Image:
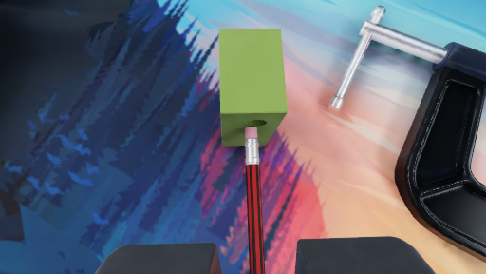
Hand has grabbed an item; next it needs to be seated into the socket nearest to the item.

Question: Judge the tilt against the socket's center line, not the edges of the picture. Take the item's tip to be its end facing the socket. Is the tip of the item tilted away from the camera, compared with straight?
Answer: No
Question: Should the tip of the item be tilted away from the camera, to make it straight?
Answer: Yes
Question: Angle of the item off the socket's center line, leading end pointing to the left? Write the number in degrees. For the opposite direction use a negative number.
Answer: 0
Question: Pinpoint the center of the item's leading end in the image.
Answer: [251, 127]
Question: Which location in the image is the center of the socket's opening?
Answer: [256, 123]
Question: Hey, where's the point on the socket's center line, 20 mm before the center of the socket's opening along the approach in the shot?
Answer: [258, 157]
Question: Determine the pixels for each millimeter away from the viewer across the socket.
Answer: 0.5
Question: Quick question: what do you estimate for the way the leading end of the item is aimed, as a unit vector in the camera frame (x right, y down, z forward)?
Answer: [-0.04, -0.98, 0.20]
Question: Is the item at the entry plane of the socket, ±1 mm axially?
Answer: yes
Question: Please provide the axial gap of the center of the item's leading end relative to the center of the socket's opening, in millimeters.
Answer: 1 mm
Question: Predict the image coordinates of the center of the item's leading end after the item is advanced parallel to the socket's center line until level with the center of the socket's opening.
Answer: [250, 126]
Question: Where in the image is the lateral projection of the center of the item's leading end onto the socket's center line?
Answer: [256, 124]
